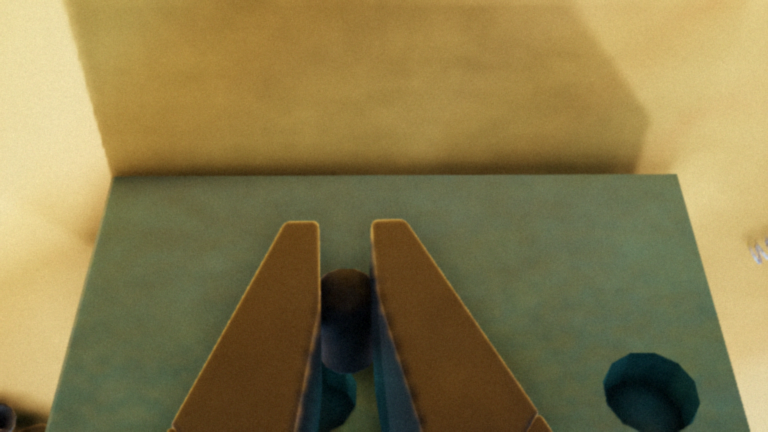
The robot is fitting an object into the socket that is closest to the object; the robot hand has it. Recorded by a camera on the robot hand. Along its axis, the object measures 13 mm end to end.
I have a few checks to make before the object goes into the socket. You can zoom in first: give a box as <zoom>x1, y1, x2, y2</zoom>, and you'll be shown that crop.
<zoom>220, 142, 510, 432</zoom>
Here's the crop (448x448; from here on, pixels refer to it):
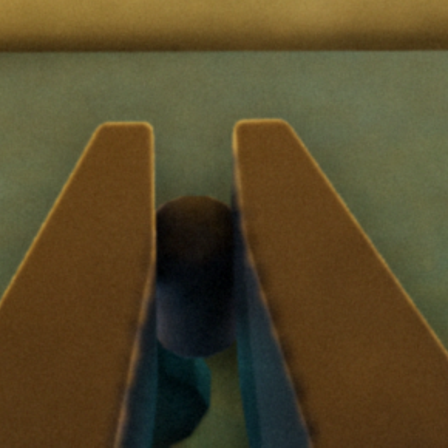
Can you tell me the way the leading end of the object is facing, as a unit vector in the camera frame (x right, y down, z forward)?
[0.00, 0.73, 0.69]
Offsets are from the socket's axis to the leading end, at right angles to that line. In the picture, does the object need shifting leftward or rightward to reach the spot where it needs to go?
It needs shifting leftward.
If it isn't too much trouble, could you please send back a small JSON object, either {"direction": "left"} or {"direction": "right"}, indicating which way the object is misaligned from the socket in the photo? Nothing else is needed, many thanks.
{"direction": "right"}
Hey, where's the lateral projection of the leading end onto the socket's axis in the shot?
[133, 347]
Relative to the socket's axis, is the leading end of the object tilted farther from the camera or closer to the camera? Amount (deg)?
6 deg closer
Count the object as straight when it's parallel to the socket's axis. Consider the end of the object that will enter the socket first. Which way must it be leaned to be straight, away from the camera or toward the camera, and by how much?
Away from the camera, 6°
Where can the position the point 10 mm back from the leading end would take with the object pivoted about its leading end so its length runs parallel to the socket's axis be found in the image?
[193, 258]
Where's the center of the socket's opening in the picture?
[139, 388]
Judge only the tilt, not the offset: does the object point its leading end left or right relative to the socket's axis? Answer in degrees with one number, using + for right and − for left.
-1
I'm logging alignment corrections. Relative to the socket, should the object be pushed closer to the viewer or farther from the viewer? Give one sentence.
It should be pushed closer to the viewer.
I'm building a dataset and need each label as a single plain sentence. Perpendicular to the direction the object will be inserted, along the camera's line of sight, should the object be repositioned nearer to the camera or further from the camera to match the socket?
It should be repositioned nearer to the camera.
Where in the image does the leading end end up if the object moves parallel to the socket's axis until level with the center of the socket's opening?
[200, 367]
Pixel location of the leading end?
[197, 325]
